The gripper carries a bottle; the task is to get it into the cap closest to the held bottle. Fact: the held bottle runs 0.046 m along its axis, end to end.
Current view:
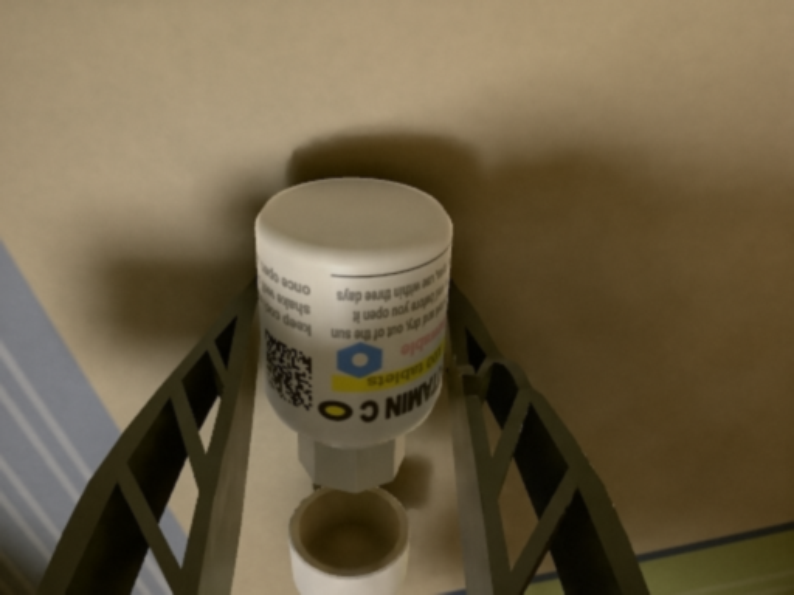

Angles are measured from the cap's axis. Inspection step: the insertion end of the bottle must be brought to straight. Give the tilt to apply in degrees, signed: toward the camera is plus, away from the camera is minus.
-6°
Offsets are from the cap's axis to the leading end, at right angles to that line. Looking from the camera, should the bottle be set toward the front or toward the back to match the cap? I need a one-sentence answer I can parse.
It should be set toward the back.
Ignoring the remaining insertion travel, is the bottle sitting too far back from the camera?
No.
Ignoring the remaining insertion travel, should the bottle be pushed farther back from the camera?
Yes.
